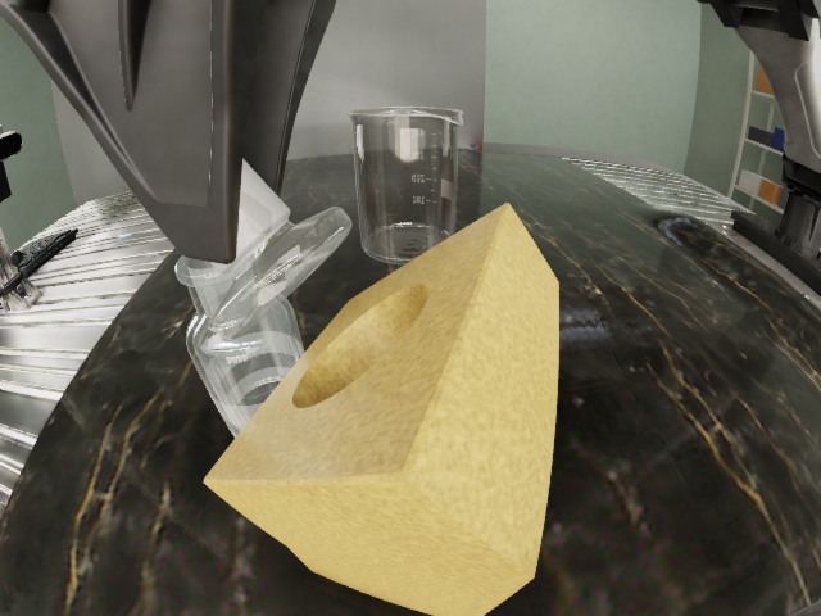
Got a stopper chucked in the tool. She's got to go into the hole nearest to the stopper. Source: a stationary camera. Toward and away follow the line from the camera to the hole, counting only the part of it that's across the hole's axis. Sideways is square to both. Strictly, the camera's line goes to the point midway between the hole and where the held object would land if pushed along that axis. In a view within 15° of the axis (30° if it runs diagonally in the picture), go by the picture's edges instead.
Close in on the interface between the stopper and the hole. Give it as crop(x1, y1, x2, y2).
crop(180, 180, 560, 560)
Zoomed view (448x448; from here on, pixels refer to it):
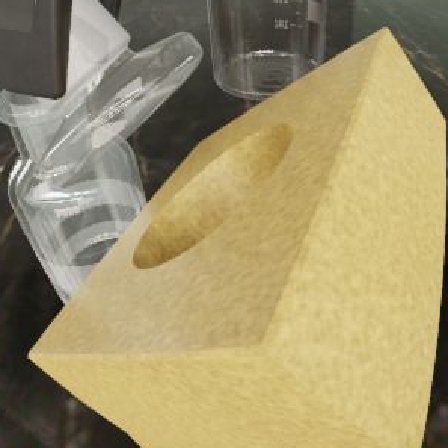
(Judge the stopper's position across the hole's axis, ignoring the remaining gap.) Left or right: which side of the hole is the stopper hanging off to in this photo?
left
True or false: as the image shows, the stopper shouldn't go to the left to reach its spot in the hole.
True
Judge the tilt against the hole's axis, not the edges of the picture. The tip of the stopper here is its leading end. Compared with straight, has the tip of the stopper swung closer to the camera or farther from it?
farther
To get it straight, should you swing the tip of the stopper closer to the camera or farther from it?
closer
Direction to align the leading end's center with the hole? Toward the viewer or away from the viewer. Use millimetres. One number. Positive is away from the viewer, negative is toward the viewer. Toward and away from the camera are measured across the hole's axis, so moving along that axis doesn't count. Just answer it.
-2.3
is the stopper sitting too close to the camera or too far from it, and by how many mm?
too far from the camera, 2.3 mm
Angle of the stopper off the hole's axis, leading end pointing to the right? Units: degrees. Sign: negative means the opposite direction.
2
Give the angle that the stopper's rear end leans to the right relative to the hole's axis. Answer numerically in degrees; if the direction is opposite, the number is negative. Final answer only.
-2
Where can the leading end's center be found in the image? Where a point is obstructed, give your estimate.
(129, 120)
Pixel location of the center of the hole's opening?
(208, 191)
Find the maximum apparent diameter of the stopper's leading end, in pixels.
203 px
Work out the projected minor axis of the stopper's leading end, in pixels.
22 px
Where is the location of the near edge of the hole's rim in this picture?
(232, 214)
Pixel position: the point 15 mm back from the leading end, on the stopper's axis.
(77, 60)
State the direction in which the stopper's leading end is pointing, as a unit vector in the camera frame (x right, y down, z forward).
[0.59, 0.72, 0.37]
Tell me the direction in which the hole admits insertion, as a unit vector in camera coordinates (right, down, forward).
[0.61, 0.75, 0.26]
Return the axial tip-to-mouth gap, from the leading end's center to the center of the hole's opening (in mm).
19.9 mm
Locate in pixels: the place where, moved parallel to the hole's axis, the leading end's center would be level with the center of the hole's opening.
(197, 198)
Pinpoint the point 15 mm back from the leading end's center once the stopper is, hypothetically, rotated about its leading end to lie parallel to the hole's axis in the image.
(79, 59)
